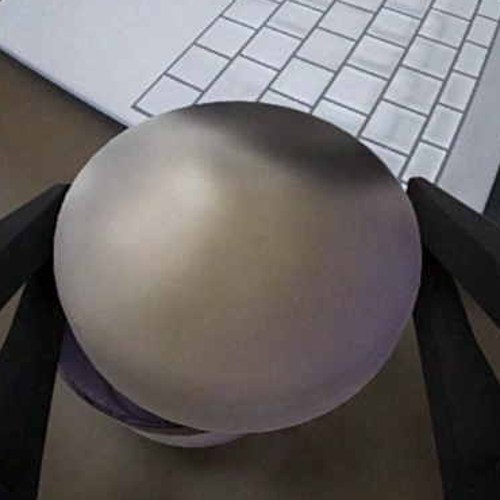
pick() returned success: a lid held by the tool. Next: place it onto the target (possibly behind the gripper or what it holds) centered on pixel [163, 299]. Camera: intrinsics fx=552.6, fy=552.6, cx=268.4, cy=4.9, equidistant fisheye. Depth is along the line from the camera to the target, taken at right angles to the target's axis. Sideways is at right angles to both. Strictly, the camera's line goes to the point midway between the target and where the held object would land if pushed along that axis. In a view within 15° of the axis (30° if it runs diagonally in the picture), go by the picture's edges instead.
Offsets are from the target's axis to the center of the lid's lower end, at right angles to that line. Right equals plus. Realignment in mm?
-17.8 mm
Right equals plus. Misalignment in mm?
17.8 mm
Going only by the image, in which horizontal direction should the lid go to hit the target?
Leftward
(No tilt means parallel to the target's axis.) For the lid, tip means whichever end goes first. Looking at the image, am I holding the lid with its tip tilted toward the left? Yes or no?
Yes
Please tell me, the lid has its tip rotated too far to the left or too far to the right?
Too far to the left.
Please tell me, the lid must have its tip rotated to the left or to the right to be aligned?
To the right.
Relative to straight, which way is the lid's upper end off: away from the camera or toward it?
Its upper end is off away from the camera.
